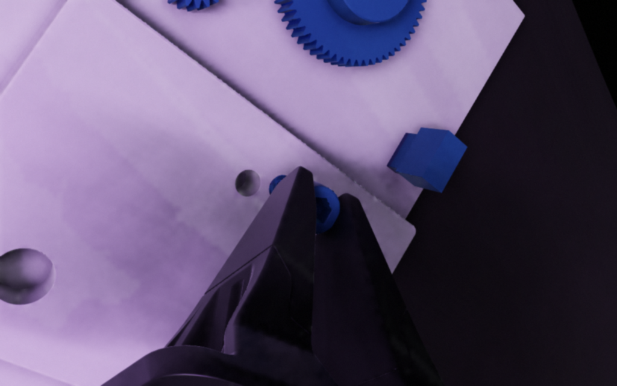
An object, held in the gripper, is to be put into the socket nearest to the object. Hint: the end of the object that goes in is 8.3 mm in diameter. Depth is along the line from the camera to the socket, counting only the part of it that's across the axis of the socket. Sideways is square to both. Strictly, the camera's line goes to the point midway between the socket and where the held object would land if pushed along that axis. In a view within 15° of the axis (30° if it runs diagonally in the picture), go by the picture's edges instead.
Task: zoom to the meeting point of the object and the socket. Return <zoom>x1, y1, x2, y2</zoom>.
<zoom>200, 150, 300, 250</zoom>
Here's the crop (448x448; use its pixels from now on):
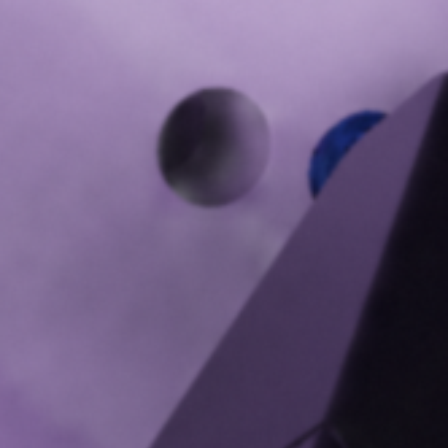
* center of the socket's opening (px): (216, 147)
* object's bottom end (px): (363, 168)
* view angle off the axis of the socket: 23 degrees
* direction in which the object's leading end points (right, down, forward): [-0.38, -0.20, 0.90]
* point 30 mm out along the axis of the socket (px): (383, 220)
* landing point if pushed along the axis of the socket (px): (241, 120)
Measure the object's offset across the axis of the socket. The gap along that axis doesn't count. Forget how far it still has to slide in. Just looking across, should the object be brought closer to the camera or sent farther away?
closer
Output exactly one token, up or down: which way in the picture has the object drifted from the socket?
up
